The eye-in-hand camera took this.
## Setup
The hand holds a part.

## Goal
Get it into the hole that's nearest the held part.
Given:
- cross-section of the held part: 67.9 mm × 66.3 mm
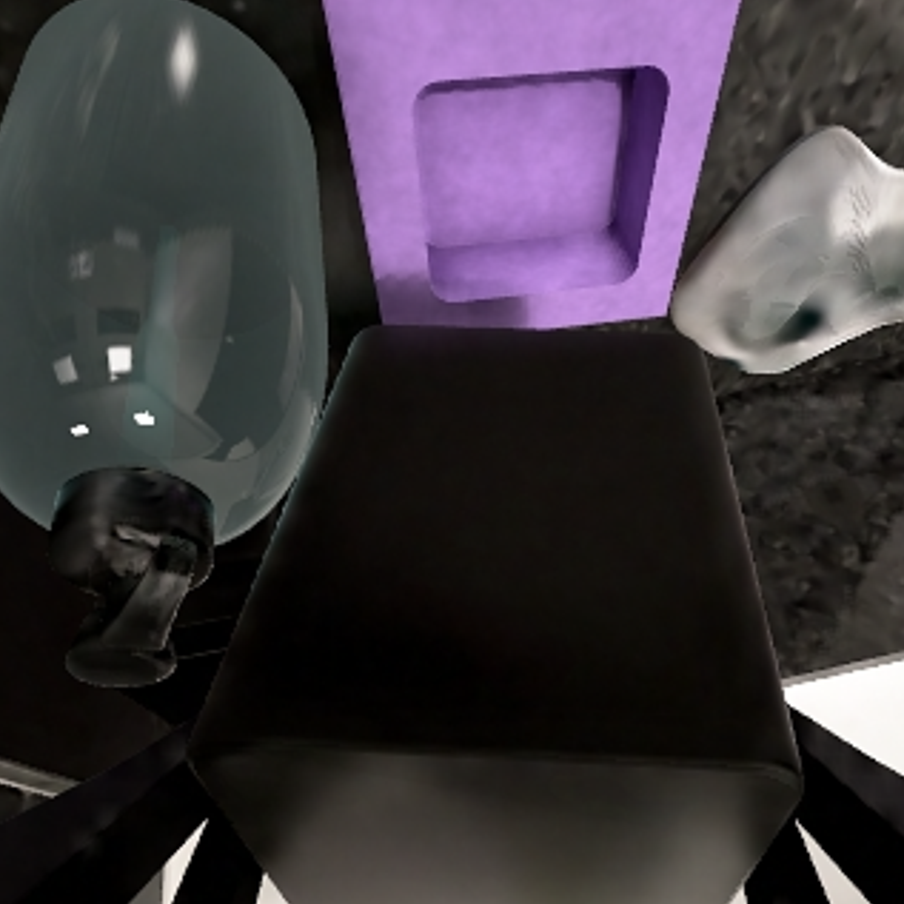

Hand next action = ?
Swing the part's rear end 10 degrees right and 15 degrees farther from the camera, pivoting on its leading end. Move the part 21.8 mm right and 5.9 mm farther from the camera. Then push it straight in.

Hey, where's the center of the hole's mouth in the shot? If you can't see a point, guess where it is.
(539, 198)

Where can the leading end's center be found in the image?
(525, 465)

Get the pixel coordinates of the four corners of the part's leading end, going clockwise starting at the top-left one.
(344, 321), (712, 332), (659, 572), (390, 561)

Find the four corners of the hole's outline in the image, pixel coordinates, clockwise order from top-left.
(409, 83), (674, 63), (634, 282), (432, 304)

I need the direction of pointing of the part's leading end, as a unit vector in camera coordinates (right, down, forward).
[0.05, -0.72, 0.69]

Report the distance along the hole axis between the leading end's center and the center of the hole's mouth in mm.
97.3 mm

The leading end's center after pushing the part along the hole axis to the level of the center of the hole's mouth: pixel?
(463, 204)

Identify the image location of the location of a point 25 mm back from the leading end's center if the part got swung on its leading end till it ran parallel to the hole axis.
(548, 562)
